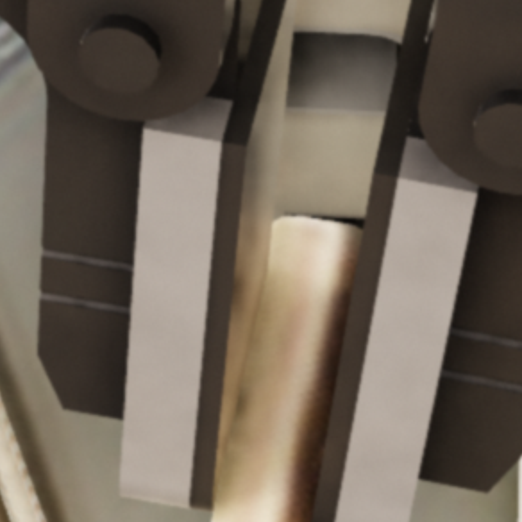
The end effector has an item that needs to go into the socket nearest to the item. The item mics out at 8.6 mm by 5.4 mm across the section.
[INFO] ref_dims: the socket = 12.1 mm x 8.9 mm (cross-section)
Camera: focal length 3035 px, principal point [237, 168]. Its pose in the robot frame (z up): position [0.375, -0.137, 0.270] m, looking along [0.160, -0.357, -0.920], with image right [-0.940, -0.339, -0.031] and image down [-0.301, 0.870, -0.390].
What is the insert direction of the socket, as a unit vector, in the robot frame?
[0.27, -0.91, -0.31]
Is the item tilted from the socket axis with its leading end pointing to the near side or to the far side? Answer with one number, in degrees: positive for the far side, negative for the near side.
1
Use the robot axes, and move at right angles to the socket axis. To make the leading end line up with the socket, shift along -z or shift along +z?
+z
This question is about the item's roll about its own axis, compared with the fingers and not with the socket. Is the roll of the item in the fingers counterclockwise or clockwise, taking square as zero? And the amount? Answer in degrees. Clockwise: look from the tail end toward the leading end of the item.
2° counterclockwise
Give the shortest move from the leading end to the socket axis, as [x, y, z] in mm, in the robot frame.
[0.1, -0.5, 1.7]
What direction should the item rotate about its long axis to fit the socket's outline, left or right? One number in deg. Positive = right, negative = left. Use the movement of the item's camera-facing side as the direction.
-1
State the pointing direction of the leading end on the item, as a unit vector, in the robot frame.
[0.15, -0.93, -0.33]
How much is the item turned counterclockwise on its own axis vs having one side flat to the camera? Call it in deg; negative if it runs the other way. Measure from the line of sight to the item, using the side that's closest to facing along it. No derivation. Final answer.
5
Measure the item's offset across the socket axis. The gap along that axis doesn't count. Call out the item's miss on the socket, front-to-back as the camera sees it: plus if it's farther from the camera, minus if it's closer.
+1.8 mm
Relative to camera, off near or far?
Far
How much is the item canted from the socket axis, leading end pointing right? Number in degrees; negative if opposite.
7
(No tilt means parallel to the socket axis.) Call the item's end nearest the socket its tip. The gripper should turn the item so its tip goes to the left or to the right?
So the tip goes to the left.
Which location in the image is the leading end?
[323, 237]
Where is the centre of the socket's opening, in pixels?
[332, 71]
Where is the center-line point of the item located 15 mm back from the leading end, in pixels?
[289, 390]
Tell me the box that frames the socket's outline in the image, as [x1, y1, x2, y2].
[256, 31, 409, 111]
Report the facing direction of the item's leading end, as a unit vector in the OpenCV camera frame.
[0.18, -0.73, 0.66]
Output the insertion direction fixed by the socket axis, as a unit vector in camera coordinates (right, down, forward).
[0.06, -0.75, 0.65]
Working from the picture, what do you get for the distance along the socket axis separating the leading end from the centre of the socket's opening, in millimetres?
15.7
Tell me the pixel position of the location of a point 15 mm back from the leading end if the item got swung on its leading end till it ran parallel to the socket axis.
[315, 395]
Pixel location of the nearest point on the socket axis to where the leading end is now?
[324, 222]
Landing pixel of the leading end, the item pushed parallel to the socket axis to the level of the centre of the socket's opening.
[331, 86]
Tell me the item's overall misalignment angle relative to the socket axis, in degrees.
7
